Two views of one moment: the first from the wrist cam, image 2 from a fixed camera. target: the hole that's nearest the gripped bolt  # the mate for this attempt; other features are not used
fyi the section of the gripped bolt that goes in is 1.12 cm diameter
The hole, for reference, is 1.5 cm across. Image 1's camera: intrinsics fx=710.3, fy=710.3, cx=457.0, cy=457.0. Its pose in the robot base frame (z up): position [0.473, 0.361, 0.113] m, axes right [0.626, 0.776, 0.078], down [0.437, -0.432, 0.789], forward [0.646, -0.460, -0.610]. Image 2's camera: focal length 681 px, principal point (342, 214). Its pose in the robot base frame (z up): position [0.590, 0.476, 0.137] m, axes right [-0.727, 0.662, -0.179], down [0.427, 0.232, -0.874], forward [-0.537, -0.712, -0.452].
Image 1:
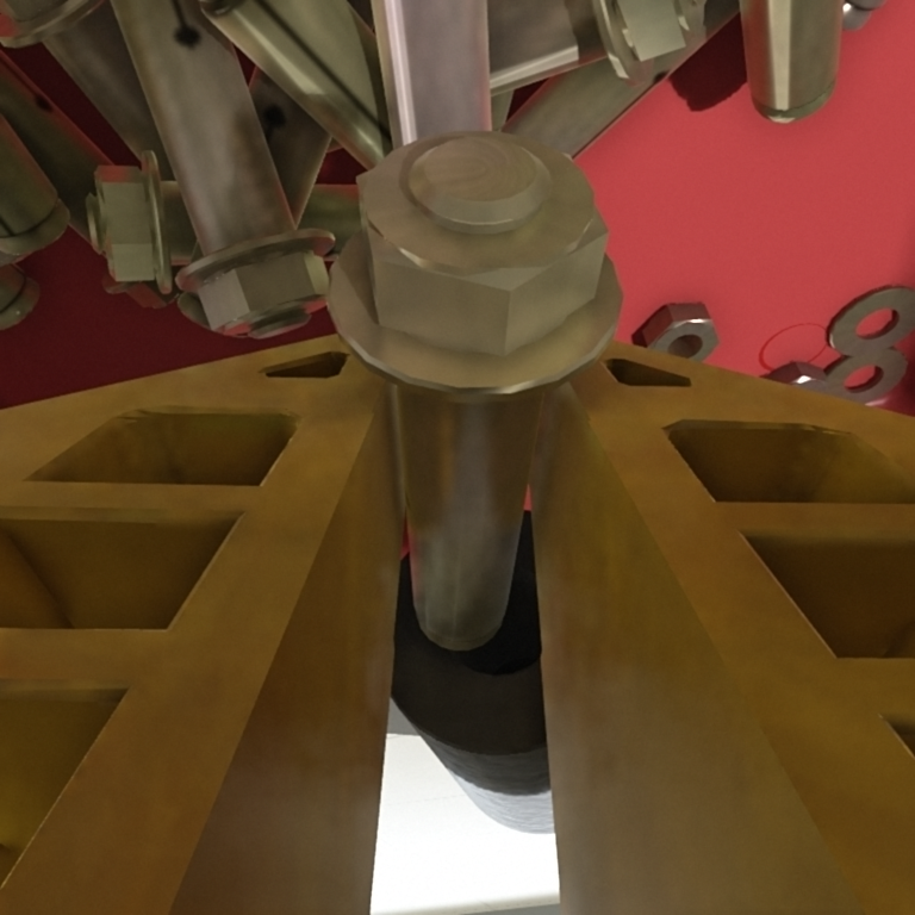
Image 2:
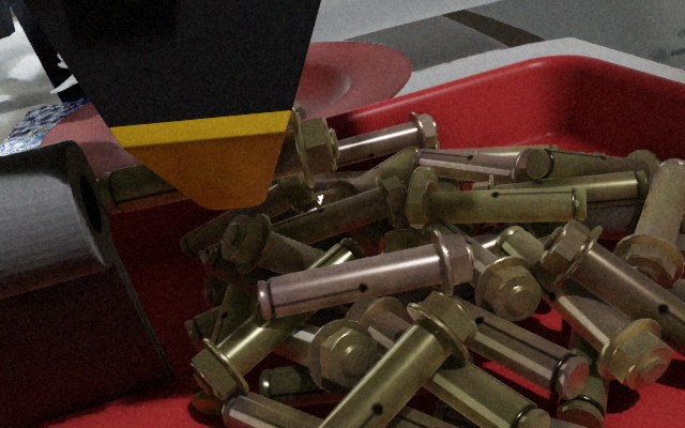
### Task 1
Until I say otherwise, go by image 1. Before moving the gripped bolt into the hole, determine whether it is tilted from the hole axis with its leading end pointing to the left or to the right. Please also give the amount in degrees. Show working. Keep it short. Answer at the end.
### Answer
Leading end at (460, 609)
50 mm back along its center line: (474, 305)
If it were straight, that would be at (329, 304)
The difference has a component of 133.1 px to the right
At about 14.66 px/mm, that's 133.1 / 14.66 = 9.1 mm
Its back end leans asin(9.1 / 50) = 10° that way, so its leading end points to the left
So: 10 degrees left
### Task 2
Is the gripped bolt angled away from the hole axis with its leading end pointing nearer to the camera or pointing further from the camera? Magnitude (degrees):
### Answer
5 degrees further
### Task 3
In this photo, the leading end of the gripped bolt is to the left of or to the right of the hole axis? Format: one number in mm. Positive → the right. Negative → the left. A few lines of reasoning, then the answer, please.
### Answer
Leading end at (460, 609), hole at (498, 616)
Gap along the axis ≈ 3.4 mm
Pushed straight in, it lands at (464, 621)
Its miss has a component of 33.1 px to the left
Scale that way ≈ 7.83 px/mm
Offset = 33.1 / 7.83 = 4.2 mm
So: -4.2
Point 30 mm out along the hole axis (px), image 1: (454, 485)
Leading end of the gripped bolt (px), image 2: (106, 194)
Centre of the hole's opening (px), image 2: (91, 204)
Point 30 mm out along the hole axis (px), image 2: (209, 173)
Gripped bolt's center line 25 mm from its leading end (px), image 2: (201, 173)
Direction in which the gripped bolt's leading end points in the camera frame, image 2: [-0.98, 0.21, 0.06]
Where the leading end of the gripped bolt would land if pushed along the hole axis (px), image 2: (92, 197)
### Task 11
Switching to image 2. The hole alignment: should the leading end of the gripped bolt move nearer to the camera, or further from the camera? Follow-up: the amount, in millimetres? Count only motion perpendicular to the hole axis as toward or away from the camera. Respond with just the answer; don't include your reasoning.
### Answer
4.1 mm nearer
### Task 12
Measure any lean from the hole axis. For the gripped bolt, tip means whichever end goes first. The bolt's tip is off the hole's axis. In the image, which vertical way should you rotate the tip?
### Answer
Down
